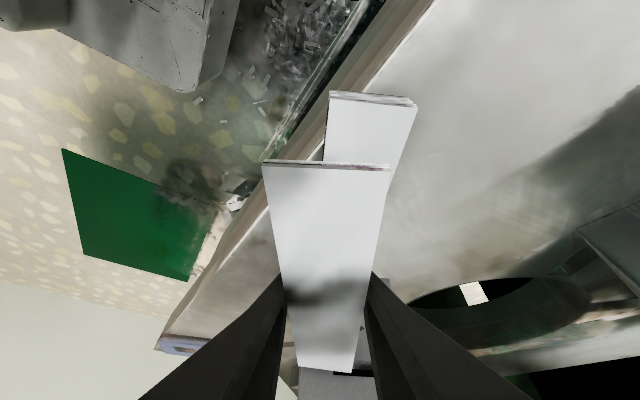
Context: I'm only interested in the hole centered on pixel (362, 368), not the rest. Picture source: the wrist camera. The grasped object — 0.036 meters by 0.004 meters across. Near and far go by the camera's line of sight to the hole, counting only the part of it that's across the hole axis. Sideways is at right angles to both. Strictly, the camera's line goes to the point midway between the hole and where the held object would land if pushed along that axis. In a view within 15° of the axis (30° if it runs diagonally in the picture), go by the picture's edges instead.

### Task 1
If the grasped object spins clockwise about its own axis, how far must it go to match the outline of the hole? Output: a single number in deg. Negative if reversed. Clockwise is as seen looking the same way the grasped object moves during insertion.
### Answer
-5.0
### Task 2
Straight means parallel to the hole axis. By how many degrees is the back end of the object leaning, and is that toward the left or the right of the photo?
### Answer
7.9°, toward the left.
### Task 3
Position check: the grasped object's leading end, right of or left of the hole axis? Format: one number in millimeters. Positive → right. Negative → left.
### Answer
-20.7
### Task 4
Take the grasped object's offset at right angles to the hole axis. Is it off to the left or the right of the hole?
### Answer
left
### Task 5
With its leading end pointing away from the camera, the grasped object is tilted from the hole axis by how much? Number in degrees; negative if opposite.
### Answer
-0.7
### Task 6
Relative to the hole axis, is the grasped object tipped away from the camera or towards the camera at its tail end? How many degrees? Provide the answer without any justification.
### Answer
0.7 degrees away
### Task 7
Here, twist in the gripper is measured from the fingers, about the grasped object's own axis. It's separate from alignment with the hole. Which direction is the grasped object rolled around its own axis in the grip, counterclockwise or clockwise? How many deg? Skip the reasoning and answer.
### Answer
6.3 degrees clockwise
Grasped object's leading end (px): x=324, y=366
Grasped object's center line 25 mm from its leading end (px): x=324, y=350
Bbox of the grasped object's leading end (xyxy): [298, 359, 351, 373]
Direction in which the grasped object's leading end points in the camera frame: [0.01, 0.81, 0.59]
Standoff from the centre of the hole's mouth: 2.0 mm
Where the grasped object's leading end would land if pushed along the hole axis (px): x=324, y=366
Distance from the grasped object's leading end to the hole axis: 26.6 mm
